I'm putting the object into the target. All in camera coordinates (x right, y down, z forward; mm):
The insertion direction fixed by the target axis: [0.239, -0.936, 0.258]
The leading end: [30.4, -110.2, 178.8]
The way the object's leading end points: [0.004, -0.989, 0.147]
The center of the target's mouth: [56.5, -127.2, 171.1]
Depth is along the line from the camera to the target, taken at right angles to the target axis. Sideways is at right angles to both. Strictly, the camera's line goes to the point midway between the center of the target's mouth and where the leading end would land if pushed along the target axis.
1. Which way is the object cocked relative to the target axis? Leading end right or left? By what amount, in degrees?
13.3° left
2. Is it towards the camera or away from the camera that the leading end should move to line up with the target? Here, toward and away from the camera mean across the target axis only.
towards
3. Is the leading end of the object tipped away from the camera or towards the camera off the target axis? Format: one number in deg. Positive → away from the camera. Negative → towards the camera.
-7.6
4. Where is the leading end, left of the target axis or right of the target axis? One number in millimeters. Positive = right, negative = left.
-22.2
